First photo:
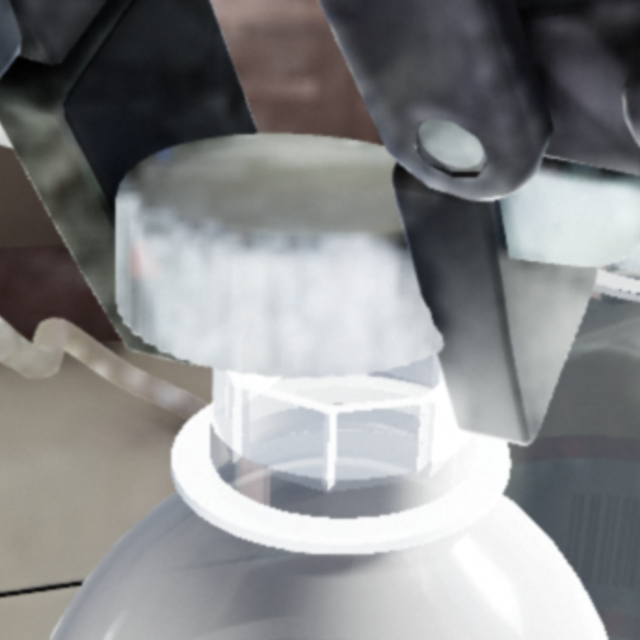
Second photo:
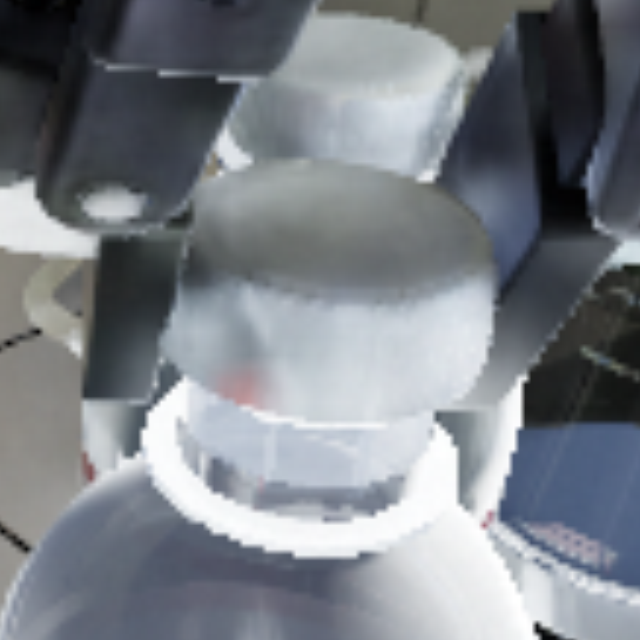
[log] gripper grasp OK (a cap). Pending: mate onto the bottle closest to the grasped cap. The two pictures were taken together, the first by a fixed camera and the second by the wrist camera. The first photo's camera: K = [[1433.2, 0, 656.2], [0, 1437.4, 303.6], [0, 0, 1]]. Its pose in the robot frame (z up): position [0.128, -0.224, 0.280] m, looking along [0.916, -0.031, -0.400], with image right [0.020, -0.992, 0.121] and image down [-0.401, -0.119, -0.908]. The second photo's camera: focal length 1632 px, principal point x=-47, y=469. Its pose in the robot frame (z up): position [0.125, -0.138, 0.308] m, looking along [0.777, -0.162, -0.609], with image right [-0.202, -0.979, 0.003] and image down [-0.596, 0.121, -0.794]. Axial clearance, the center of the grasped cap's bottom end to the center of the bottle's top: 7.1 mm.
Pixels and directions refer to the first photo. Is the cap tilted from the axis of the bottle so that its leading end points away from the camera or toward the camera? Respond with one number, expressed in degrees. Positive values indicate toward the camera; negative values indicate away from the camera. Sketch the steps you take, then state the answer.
Leading end at x=298, y=304
10 mm back along its center line: x=302, y=196
If it were straight, that would be at x=300, y=197
The difference has a component of 0.7 px away from the camera
At about 4.15 px/mm, that's 0.7 / 4.15 = 0.2 mm
Its upper end leans asin(0.2 / 10) = 1° that way, so its leading end points toward the camera
Answer: 1
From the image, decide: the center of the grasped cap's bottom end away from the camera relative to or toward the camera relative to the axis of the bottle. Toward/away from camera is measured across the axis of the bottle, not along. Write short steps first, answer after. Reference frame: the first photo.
The first photo: leading end at x=298, y=304, bottle at x=348, y=350
The second photo: leading end at x=316, y=335, bottle at x=313, y=359
Let g be the gap along the axis, d the offset away from the first photo's camera, and s the offset to the right in the first photo
s ≈ -4.6 mm
In the first photo it looks 3.9 mm out along the axis: 0.9 g + 0.44 d + 0.01 s = 3.9
In the second photo it looks -0.1 mm across the axis (right is positive): -0.63 d + 0.78 s = -0.1
Solving: g = 7.1 mm, d = -5.5 mm
Answer: toward
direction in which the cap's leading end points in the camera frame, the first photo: [-0.13, 0.92, 0.38]
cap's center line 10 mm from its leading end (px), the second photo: x=331, y=239
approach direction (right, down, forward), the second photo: [0.00, 0.79, 0.61]
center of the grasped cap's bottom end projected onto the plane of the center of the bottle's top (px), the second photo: x=305, y=398
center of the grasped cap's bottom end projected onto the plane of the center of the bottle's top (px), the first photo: x=296, y=376
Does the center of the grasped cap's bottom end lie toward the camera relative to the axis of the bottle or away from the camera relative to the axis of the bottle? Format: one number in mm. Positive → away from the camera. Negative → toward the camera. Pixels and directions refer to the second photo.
-7.1
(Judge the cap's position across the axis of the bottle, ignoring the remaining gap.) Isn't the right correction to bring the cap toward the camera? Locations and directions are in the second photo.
No
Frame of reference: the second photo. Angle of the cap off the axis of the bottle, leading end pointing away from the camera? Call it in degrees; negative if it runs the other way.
-1
